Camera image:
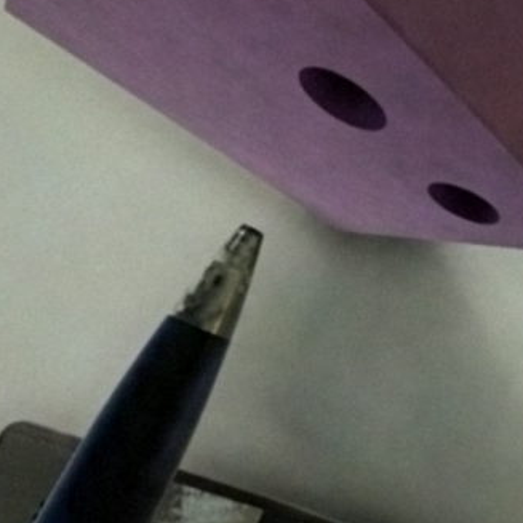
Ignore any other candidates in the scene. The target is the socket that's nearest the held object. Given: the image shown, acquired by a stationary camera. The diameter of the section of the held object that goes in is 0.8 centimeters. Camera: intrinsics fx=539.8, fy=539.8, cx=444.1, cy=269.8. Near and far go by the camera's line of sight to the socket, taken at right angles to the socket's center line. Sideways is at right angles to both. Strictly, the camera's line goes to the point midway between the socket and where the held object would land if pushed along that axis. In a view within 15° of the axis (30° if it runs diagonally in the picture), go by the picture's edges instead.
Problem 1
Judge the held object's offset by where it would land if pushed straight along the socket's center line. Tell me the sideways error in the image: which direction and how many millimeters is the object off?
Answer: Left, 2.1 mm
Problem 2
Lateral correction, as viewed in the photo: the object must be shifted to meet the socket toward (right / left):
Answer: Right
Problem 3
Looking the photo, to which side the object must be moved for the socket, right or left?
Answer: Right
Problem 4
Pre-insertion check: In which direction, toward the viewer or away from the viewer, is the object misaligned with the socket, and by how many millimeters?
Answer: Away from the viewer, 4.3 mm
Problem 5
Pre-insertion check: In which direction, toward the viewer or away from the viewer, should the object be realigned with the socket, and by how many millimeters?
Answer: Toward the viewer, 4.3 mm
